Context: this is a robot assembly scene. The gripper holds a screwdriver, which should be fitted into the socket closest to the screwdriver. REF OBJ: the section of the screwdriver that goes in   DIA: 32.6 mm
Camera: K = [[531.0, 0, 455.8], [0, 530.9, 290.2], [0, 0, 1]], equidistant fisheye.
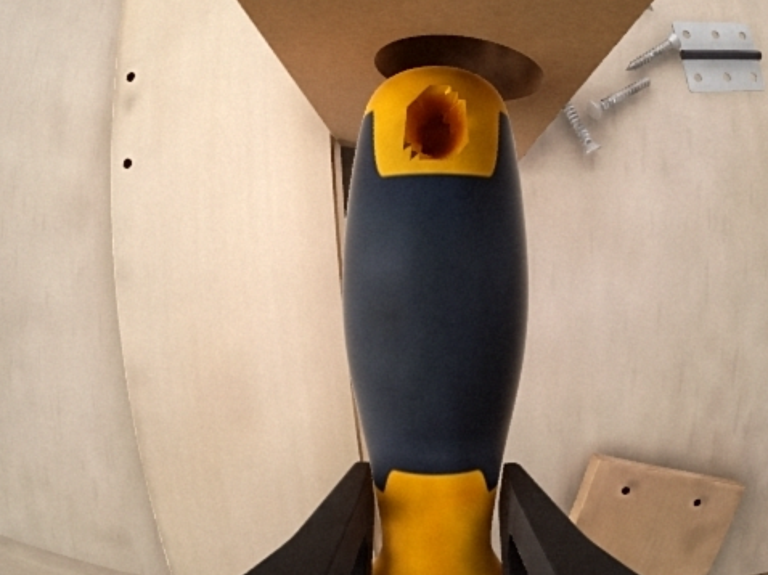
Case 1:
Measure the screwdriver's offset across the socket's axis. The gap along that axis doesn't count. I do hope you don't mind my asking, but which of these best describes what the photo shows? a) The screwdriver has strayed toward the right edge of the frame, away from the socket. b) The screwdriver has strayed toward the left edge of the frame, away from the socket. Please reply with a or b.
b

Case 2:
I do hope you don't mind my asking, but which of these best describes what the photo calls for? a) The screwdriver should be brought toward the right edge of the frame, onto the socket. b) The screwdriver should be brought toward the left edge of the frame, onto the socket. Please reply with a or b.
a

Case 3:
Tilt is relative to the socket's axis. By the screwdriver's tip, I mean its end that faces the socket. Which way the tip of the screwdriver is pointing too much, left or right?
It points too much to the left.
